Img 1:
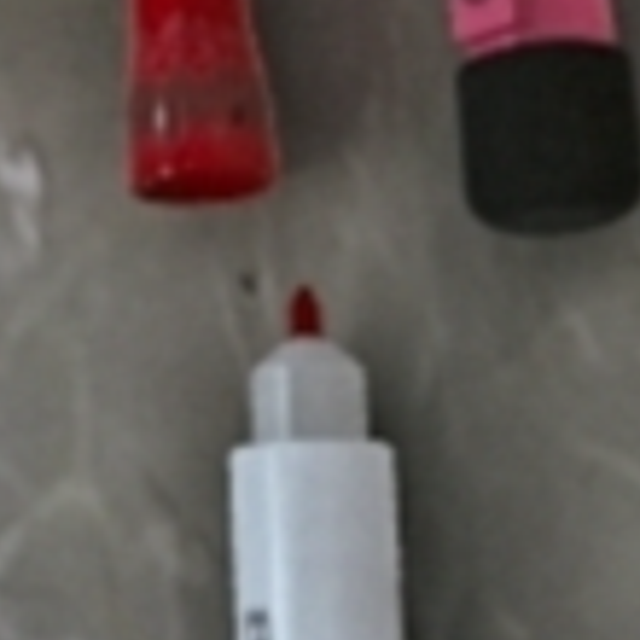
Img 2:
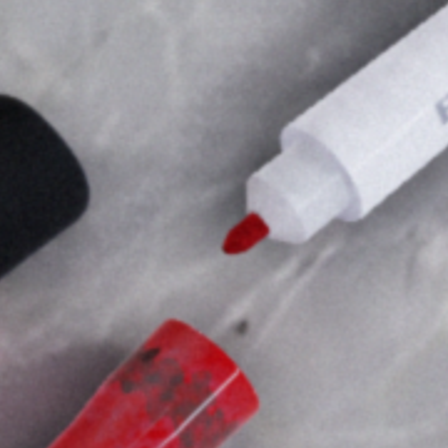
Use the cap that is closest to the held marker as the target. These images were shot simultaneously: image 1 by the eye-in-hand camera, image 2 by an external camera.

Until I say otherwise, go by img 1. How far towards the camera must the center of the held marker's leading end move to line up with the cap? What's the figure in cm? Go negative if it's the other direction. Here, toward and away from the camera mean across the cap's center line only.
-0.19
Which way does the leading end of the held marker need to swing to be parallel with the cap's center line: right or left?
left
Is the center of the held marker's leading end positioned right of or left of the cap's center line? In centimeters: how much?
right, 0.80 cm
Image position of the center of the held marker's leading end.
x=303, y=283
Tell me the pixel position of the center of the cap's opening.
x=204, y=188
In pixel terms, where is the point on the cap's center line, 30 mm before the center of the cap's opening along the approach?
x=238, y=516
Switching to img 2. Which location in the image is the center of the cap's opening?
x=213, y=365
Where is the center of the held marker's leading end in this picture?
x=223, y=252
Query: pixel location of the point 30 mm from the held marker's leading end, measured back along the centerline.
x=407, y=106
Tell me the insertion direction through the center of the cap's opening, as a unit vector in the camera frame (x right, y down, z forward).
[-0.59, 0.64, -0.48]
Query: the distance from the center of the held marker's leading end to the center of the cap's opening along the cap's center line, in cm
1.00 cm
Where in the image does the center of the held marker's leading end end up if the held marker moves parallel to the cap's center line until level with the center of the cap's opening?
x=157, y=312
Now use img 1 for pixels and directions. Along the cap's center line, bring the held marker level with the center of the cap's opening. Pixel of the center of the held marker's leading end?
x=291, y=175
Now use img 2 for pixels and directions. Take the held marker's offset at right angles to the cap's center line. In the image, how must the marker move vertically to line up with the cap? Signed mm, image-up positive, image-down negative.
-8.1 mm
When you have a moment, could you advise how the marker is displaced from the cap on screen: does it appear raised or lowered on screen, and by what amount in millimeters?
Raised, 8.1 mm
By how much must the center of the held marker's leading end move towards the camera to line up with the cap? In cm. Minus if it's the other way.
0.08
